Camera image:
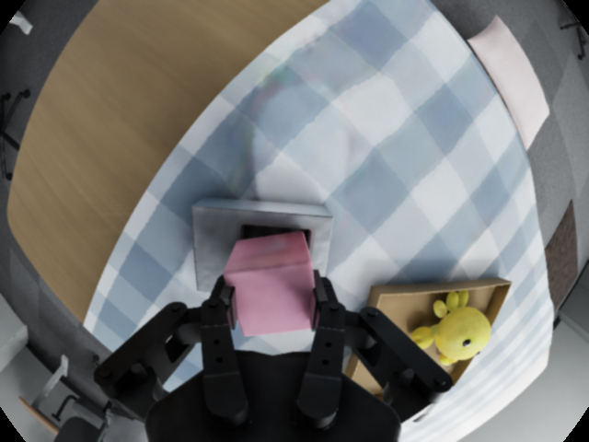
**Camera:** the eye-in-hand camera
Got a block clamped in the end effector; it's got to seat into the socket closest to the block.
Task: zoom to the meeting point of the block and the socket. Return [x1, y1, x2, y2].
[230, 200, 370, 340]
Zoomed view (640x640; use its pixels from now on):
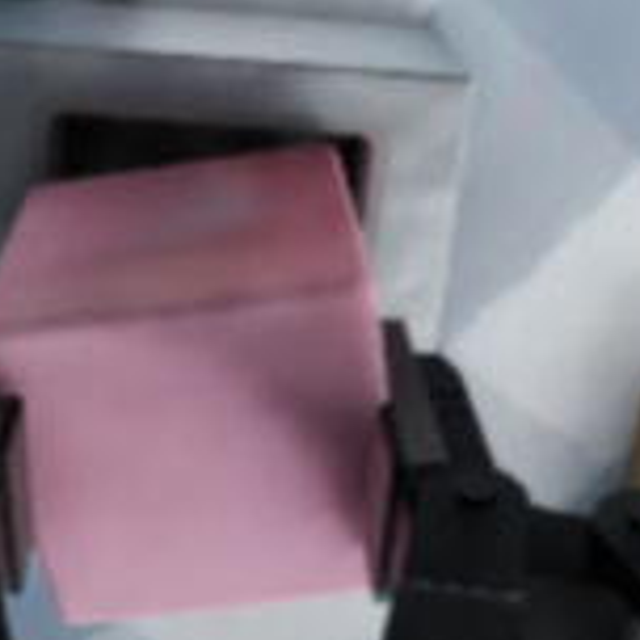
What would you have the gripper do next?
Turn the block 13° clockwise, as seen from its tail end. Shift the block 1.1 mm to the left and 4.7 mm nearer to the camera. Then slide it straight in.
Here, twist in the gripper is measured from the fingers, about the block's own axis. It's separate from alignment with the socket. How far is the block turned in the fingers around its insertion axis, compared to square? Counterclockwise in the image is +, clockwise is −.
11°
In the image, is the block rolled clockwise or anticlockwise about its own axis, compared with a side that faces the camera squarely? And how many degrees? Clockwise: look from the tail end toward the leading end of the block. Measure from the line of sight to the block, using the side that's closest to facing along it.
anticlockwise, 12°
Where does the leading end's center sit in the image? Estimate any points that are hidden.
(204, 299)
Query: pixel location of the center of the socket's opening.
(201, 271)
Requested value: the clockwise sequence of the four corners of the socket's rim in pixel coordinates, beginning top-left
(48, 110), (374, 135), (339, 411), (47, 389)
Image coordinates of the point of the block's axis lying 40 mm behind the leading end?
(200, 436)
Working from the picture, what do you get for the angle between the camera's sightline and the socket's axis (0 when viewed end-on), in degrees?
26°
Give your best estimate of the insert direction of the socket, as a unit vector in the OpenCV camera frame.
[-0.04, -0.29, 0.96]
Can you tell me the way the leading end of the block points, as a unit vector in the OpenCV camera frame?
[-0.06, -0.28, 0.96]
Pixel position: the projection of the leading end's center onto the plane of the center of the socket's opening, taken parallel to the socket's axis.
(205, 297)
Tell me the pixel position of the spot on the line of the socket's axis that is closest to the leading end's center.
(200, 273)
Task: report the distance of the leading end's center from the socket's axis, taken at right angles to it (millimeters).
4.8 mm
